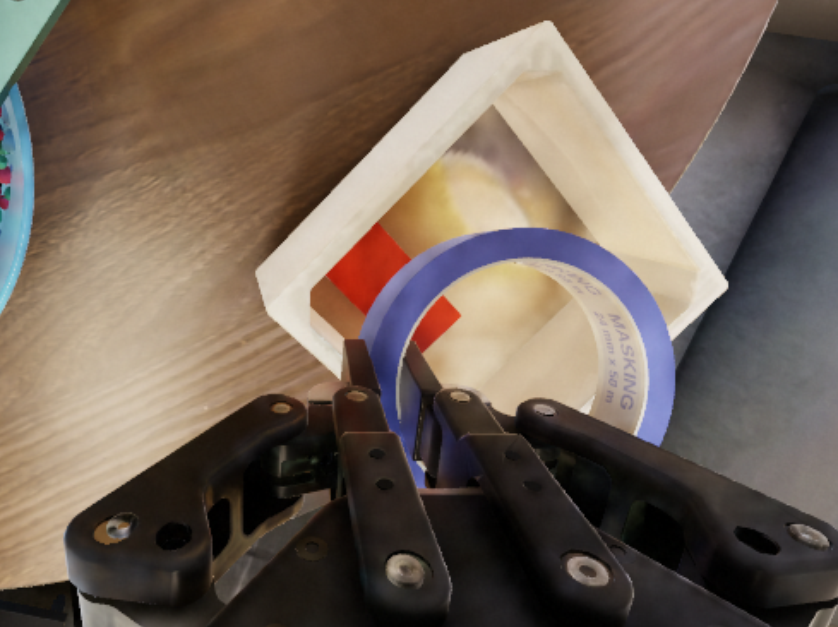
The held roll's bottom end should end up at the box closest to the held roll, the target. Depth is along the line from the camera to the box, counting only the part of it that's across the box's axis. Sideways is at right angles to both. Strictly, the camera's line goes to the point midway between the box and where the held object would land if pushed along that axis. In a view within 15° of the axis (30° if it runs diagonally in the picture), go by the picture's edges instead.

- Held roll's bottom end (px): (492, 372)
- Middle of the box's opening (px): (514, 297)
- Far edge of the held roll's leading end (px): (604, 438)
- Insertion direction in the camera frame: [-0.16, -0.28, 0.95]
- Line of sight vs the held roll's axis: 27°
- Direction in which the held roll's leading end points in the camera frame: [-0.08, -0.09, 0.99]
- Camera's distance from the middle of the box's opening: 20.9 cm
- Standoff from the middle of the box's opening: 16.0 mm
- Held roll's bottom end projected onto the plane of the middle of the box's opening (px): (471, 356)
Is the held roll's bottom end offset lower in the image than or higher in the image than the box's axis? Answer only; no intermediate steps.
Lower
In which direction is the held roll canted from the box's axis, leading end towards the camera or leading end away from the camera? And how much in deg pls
10° away
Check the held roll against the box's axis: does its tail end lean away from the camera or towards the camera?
Towards
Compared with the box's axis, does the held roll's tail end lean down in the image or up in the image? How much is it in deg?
7° up
